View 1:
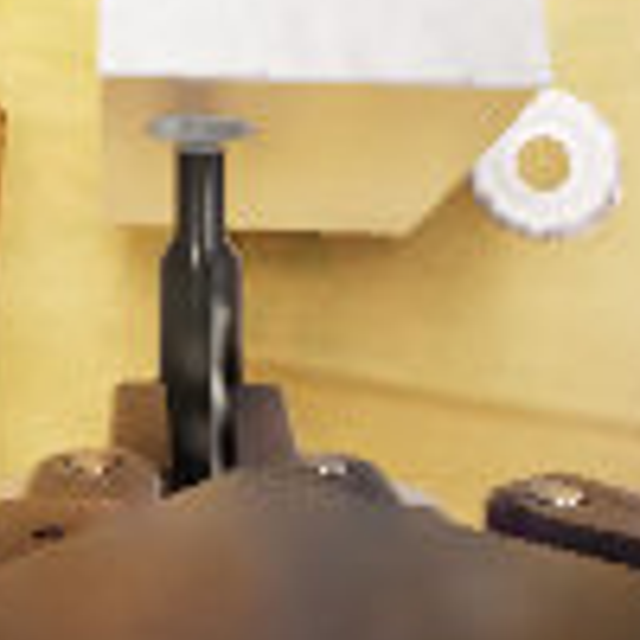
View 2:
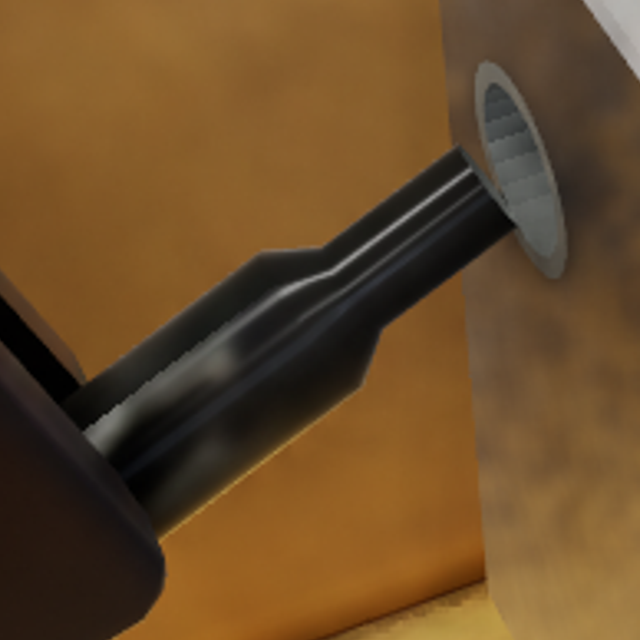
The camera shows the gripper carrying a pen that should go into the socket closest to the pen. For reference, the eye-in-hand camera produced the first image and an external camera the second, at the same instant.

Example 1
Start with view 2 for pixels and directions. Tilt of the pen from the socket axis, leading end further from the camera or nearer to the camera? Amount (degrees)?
Nearer, 19°
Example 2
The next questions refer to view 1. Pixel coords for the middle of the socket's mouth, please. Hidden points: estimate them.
[199, 129]
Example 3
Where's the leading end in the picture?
[200, 147]
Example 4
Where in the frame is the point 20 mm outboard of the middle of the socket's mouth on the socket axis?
[201, 309]
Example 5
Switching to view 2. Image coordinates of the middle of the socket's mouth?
[519, 170]
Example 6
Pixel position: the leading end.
[488, 184]
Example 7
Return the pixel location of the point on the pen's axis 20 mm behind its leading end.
[217, 390]
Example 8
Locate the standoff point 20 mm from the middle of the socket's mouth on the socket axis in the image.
[192, 280]
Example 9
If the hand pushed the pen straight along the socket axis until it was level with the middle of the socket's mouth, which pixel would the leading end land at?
[519, 174]
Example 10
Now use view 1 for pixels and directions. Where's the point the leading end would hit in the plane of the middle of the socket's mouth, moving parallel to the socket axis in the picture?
[199, 130]
